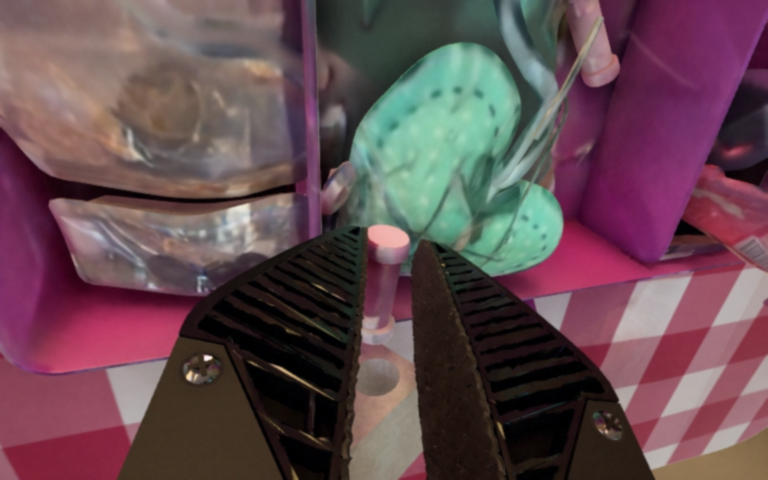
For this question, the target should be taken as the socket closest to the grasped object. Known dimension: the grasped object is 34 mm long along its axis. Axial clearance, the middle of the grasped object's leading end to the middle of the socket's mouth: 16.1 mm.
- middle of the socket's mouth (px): [375, 376]
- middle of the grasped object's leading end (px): [372, 331]
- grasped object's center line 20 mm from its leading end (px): [383, 277]
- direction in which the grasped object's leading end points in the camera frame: [-0.18, 0.85, 0.50]
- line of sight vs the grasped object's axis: 47.7 deg
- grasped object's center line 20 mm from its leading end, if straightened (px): [368, 276]
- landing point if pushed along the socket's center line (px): [374, 369]
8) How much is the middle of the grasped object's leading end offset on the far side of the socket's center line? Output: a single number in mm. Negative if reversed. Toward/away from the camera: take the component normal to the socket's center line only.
3
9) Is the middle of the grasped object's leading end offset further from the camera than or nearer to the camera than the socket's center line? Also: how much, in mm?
further, 3 mm
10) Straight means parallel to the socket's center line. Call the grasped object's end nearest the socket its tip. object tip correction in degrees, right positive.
12.3
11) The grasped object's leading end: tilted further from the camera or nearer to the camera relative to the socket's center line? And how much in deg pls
further, 1.5 deg
